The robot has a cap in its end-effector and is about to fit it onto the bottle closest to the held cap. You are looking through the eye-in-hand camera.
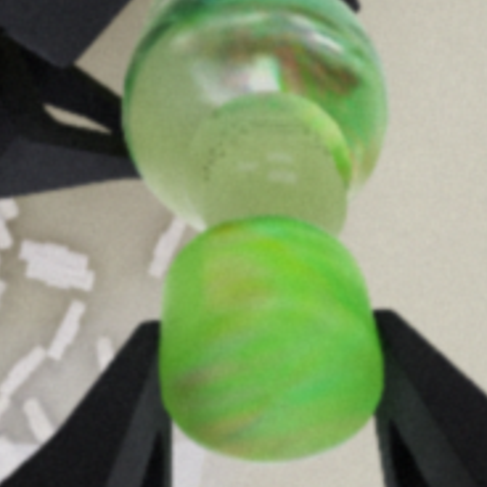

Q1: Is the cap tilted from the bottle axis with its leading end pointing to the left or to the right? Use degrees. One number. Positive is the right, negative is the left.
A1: 1
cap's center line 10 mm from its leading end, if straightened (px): (267, 332)
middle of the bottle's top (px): (275, 208)
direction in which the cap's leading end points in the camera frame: [0.03, -0.50, 0.87]
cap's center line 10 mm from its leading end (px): (267, 342)
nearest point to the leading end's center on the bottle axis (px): (284, 257)
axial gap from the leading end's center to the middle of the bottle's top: 18.9 mm
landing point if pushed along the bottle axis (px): (256, 243)
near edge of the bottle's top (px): (265, 139)

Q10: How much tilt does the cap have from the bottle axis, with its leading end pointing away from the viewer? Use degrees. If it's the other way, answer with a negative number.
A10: -10

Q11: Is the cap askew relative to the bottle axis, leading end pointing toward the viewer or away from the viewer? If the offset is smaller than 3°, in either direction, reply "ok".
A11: toward
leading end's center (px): (263, 297)

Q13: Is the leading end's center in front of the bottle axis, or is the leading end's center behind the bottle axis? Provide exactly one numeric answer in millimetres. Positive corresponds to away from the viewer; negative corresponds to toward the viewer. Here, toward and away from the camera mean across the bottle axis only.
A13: 5.9

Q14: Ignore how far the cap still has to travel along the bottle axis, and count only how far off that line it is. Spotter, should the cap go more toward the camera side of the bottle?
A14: Yes
